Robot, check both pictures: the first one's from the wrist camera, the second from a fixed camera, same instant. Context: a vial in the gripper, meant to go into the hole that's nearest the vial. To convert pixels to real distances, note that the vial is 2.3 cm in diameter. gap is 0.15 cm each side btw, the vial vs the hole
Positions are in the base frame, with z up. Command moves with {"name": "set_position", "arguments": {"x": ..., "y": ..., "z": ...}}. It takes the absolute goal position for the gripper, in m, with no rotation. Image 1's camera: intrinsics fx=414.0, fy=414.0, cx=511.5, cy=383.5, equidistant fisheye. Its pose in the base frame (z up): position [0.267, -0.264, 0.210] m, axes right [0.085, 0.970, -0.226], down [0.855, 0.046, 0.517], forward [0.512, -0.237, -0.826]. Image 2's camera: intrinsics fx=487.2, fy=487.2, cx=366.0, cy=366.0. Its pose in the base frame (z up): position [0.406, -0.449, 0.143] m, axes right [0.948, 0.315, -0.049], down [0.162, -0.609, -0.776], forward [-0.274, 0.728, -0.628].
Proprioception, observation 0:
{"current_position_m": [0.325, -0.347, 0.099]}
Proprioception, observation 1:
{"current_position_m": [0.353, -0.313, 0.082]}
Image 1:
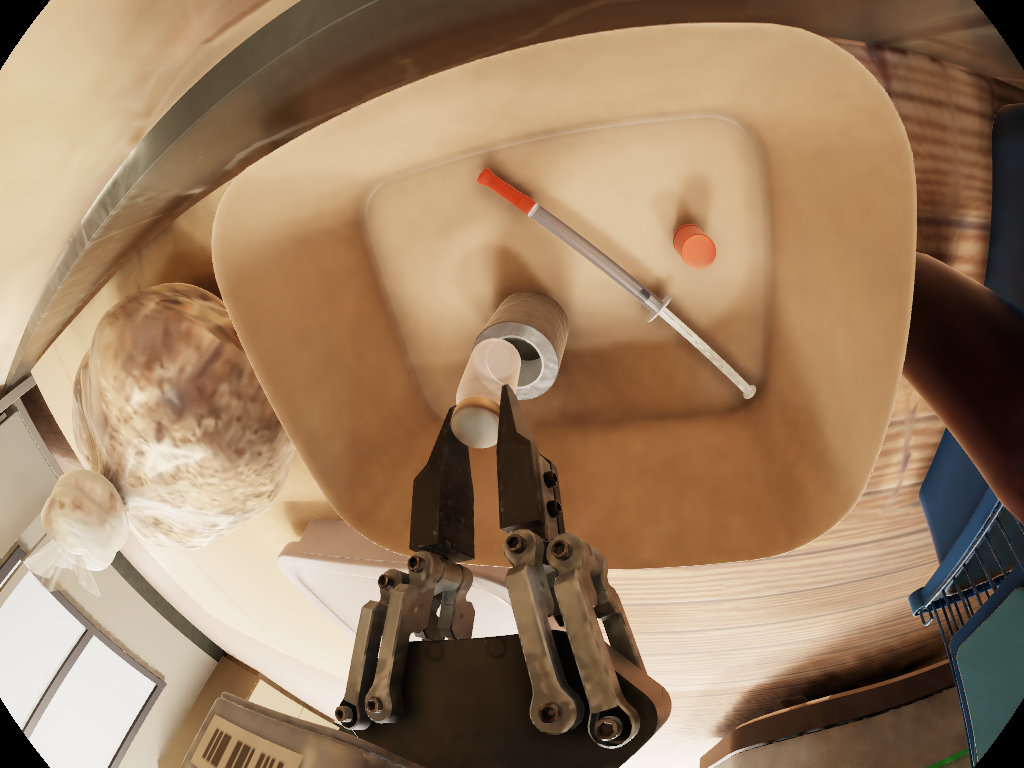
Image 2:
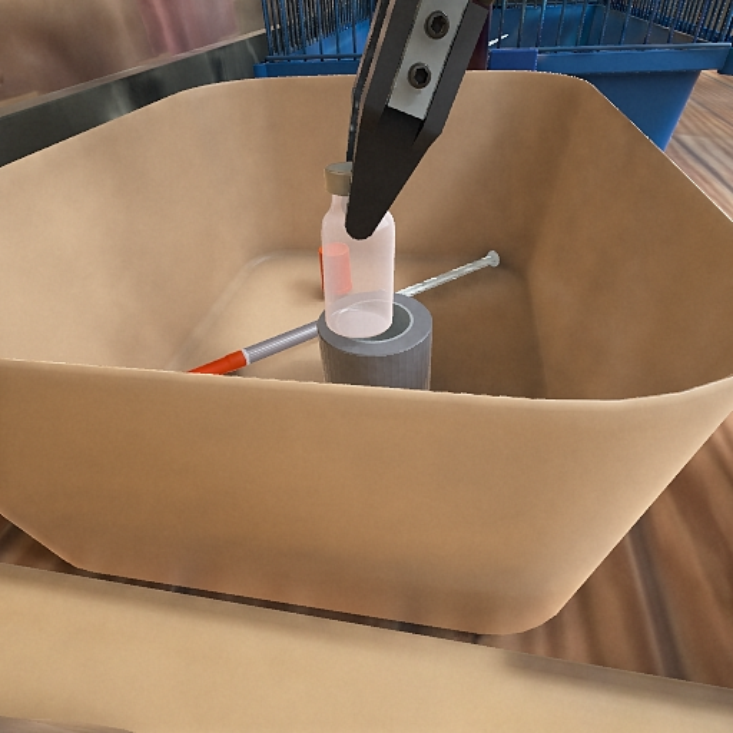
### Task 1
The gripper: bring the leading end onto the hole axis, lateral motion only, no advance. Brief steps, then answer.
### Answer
Now at [0.353, -0.313, 0.082]
Move by [0.003, 0.008, 0.000]
x: 0.353 + 0.003 = 0.356
y: -0.313 + 0.008 = -0.305
z: 0.082 + 0.000 = 0.082
Final answer: {"name": "set_position", "arguments": {"x": 0.356, "y": -0.305, "z": 0.082}}
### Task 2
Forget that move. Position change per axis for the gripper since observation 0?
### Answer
[0.028, 0.034, -0.017]
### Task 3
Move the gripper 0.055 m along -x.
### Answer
{"name": "set_position", "arguments": {"x": 0.298, "y": -0.313, "z": 0.082}}
